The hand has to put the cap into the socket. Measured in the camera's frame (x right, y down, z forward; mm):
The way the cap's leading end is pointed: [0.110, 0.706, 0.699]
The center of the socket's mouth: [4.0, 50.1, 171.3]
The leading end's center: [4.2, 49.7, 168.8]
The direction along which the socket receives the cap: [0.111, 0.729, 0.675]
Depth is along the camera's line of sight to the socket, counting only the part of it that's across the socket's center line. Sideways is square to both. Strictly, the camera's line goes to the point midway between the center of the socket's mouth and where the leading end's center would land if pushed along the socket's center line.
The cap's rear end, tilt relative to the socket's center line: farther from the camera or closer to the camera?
closer
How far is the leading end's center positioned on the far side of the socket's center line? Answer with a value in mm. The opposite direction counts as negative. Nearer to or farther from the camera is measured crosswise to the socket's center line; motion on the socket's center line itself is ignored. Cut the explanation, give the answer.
-2
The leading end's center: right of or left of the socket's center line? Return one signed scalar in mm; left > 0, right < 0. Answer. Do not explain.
0
